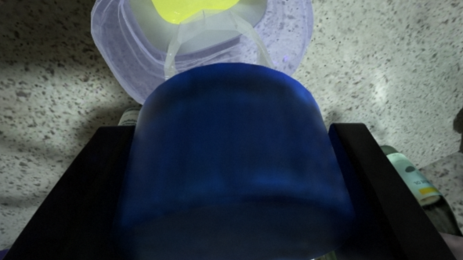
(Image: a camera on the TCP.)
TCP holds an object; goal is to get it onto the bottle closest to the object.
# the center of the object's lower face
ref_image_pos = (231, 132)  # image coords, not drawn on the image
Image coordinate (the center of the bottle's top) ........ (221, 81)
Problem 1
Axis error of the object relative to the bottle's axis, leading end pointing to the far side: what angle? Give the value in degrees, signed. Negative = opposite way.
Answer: -15.4

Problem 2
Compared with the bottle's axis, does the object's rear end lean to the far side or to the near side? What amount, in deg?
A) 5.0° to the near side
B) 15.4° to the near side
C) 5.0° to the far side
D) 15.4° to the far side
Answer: D

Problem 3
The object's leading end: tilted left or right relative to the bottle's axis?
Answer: right

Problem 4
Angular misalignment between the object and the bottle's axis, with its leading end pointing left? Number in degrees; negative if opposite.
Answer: -6.8
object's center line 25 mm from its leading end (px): (237, 240)
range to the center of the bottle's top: 9.0 cm
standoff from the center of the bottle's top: 30 mm
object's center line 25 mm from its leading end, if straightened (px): (249, 219)
